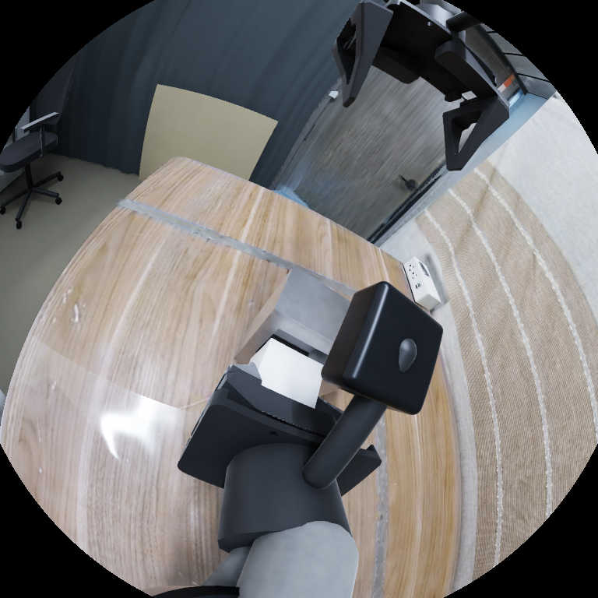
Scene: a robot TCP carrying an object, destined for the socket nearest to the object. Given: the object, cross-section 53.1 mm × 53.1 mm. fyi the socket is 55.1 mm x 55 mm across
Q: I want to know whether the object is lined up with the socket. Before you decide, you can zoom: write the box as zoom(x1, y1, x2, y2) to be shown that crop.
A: zoom(230, 280, 390, 440)
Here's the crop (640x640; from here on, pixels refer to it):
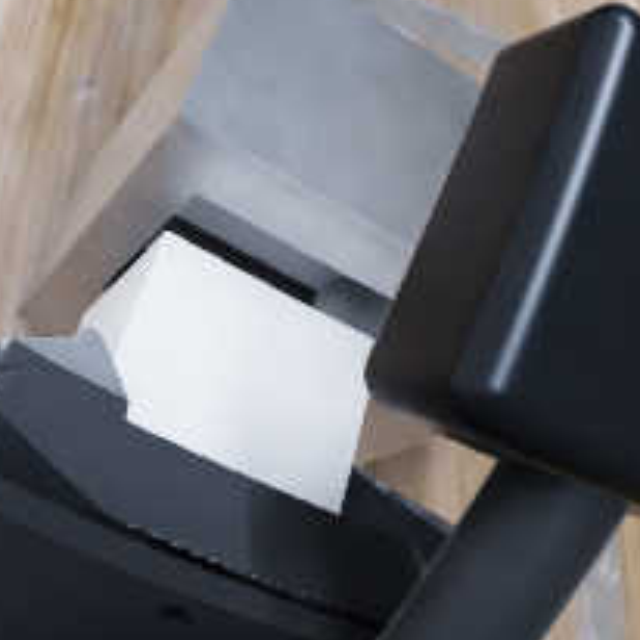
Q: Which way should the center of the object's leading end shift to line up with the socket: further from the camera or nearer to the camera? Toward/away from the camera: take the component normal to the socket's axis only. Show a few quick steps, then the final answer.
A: Leading end at [222, 328], socket at [250, 302]
Gap along the axis ≈ 4.1 mm
Pushed straight in, it lands at [228, 313]
Its miss has a component of 17.0 px further from the camera
Scale that way ≈ 2.06 px/mm
Offset = 17.0 / 2.06 = 8.3 mm
=> nearer
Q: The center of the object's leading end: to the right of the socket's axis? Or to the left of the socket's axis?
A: left
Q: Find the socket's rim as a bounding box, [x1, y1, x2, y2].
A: [101, 192, 421, 384]
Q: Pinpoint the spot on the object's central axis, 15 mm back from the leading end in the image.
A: [203, 384]
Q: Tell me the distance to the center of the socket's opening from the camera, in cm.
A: 20.7 cm
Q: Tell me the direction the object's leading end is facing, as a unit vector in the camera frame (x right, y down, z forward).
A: [0.26, -0.69, 0.68]
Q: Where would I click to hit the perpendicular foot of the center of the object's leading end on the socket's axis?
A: [245, 318]
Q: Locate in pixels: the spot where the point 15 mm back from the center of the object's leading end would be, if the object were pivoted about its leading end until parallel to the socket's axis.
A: [204, 384]
